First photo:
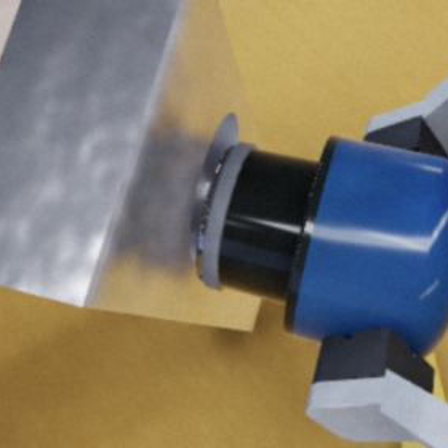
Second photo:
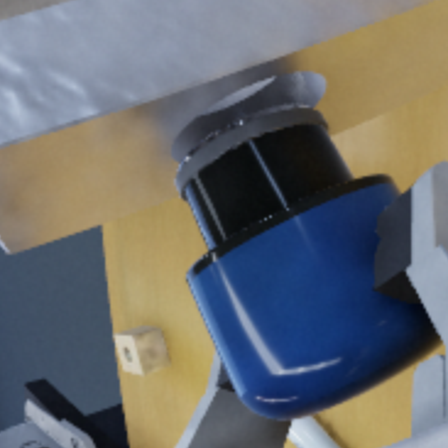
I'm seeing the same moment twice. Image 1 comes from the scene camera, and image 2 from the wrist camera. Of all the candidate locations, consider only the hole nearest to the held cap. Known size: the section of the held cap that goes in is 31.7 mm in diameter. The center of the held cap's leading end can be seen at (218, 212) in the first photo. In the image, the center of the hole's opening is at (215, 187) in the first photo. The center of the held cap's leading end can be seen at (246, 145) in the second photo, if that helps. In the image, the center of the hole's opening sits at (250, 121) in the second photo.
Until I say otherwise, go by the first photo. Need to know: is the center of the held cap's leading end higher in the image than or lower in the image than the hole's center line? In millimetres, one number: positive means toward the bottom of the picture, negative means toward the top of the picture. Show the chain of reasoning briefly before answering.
Leading end at (218, 212), hole at (215, 187)
Gap along the axis ≈ 2.2 mm
Pushed straight in, it lands at (207, 210)
Its miss has a component of 24.3 px toward the bottom of the picture
Scale that way ≈ 4.7 px/mm
Offset = 24.3 / 4.7 = 5.2 mm
=> 5.2

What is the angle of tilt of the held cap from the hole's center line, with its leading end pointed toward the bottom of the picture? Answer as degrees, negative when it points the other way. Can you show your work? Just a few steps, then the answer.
Leading end at (218, 212)
30 mm back along its center line: (356, 245)
If it were straight, that would be at (355, 248)
The difference has a component of 2.6 px toward the top of the picture
At about 4.77 px/mm, that's 2.6 / 4.77 = 0.5 mm
Its rear end leans asin(0.5 / 30) = 1° that way, so its leading end points toward the bottom of the picture
=> 1

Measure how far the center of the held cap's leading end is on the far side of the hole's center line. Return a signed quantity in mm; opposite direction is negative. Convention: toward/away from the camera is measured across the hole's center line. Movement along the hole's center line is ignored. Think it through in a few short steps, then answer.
The first photo: leading end at (218, 212), hole at (215, 187)
The second photo: leading end at (246, 145), hole at (250, 121)
Let g be the gap along the axis, d the offset away from the first photo's camera, and s the offset downward in the first photo
s ≈ 5.2 mm
In the first photo it looks 1.7 mm out along the axis: 0.98 g + 0.21 d = 1.7
In the second photo it looks -2.8 mm across the axis (right is positive): 0.99 d - 0.16 s = -2.8
Solving: g = 2.2 mm, d = -2.0 mm
=> -2.0

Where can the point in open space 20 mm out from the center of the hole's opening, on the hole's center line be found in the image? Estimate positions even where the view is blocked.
(306, 210)

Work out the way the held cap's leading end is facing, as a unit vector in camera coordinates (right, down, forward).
[-0.97, -0.23, 0.04]

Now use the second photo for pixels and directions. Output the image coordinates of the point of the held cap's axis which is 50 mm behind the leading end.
(368, 375)

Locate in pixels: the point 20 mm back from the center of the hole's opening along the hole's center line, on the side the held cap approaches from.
(298, 213)

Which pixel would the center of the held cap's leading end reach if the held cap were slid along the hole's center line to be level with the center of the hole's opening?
(241, 135)

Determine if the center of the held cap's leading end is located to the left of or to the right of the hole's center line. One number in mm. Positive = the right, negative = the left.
-2.7

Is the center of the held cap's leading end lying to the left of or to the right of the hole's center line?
Left
